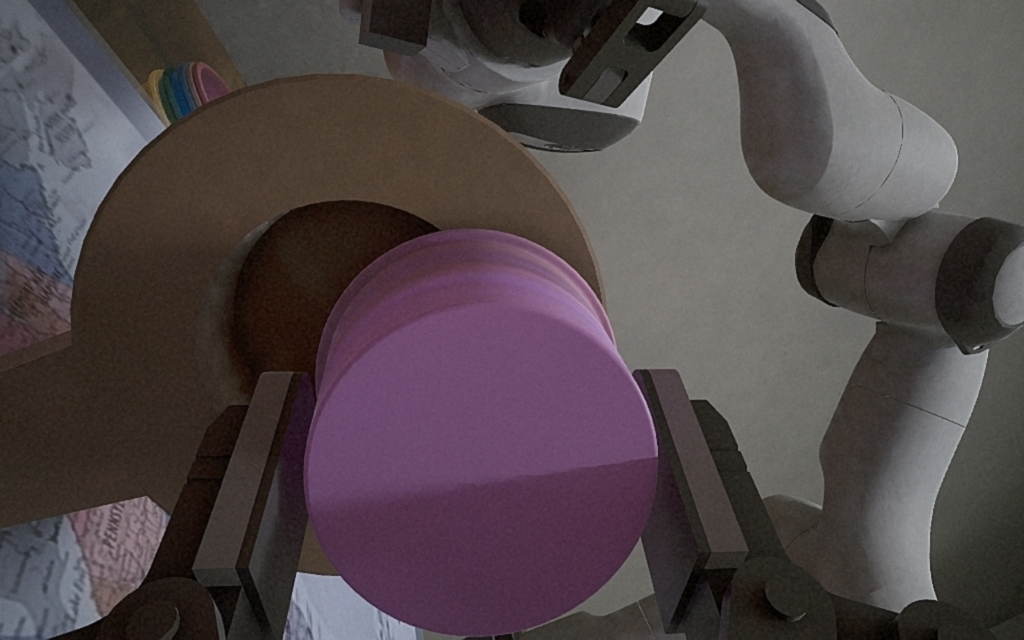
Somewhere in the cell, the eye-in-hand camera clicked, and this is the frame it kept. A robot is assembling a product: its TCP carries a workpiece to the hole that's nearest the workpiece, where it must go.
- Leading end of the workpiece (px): (470, 379)
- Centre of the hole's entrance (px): (354, 351)
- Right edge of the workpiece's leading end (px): (615, 385)
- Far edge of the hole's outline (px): (351, 486)
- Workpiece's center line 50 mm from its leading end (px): (484, 467)
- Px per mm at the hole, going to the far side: 4.1
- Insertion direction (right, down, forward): [-0.13, -0.26, 0.96]
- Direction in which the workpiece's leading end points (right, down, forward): [-0.11, -0.18, 0.98]
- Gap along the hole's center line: 6.7 mm
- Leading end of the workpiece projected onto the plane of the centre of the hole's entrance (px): (468, 369)
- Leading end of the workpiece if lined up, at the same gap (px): (351, 360)
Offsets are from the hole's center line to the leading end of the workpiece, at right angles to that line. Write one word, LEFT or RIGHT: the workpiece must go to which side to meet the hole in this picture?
LEFT
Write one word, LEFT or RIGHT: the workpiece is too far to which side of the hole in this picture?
RIGHT
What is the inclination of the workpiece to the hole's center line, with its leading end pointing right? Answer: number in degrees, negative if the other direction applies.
+2
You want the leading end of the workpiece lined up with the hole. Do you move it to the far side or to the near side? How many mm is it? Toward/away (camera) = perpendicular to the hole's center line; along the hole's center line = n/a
Near side, 3.2 mm
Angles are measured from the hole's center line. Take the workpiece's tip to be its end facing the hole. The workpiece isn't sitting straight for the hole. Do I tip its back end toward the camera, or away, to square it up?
Away
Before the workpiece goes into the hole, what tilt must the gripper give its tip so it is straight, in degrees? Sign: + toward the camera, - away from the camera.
+5°
